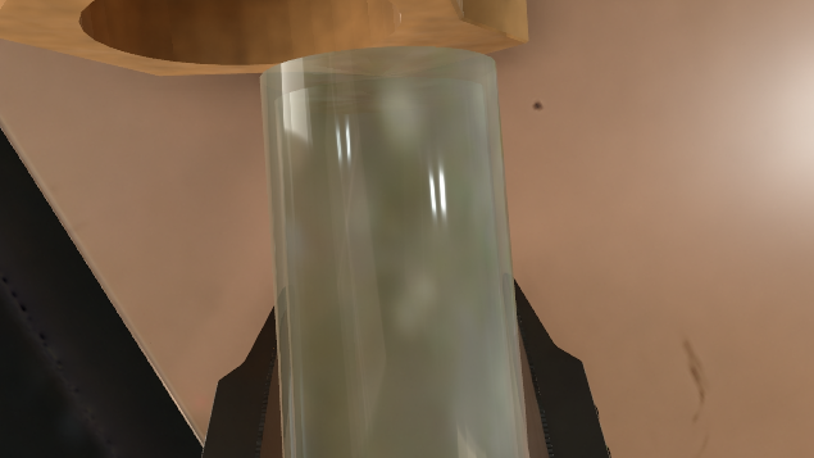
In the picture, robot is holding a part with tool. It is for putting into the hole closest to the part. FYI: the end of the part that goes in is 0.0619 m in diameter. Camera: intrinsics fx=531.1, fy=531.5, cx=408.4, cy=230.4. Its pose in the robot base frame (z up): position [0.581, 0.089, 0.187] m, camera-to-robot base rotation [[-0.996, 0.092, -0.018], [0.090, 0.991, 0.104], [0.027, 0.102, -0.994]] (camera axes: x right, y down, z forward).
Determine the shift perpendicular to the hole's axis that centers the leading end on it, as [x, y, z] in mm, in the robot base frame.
[25.8, 0.0, 22.6]
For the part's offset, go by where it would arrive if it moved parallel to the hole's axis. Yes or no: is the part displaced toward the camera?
No
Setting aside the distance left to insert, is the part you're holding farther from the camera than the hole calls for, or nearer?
Farther
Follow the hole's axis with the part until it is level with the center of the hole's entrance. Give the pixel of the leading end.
(376, 46)
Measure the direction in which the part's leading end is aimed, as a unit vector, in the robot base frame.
[-0.02, -1.00, -0.01]
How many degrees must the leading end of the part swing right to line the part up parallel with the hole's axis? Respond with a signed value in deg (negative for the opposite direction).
-1
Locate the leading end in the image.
(379, 76)
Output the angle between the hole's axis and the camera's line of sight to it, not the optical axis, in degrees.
75°
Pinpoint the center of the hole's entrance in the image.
(252, 31)
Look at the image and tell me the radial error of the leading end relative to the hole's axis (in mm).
34.3 mm
